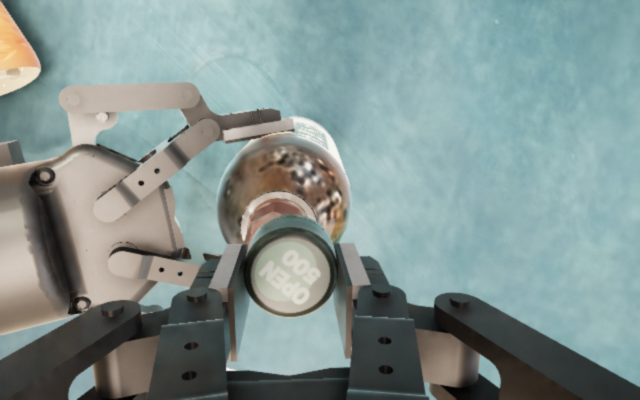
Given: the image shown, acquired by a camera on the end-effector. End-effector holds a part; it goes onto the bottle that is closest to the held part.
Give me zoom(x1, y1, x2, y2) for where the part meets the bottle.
zoom(180, 150, 360, 330)
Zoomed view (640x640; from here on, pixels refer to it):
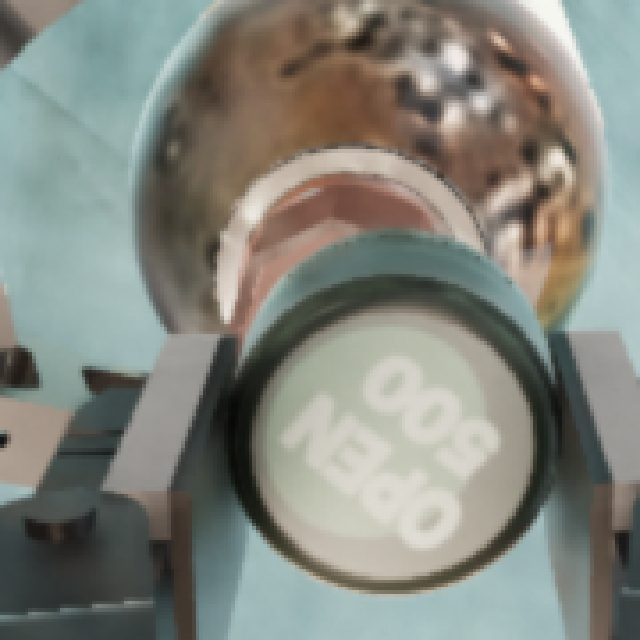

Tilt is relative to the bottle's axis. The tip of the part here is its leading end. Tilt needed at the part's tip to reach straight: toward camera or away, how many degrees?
Toward, 2°

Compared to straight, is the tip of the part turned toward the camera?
No

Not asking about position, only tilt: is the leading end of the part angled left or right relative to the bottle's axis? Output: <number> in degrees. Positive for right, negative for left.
-1
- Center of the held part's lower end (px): (396, 374)
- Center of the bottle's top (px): (342, 331)
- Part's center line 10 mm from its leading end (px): (395, 410)
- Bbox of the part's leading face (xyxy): [243, 227, 547, 516]
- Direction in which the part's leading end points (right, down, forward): [-0.05, -0.21, 0.98]
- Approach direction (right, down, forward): [-0.03, -0.24, 0.97]
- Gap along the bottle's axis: 13.0 mm
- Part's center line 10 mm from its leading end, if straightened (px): (393, 414)
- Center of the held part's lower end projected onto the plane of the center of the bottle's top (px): (400, 330)
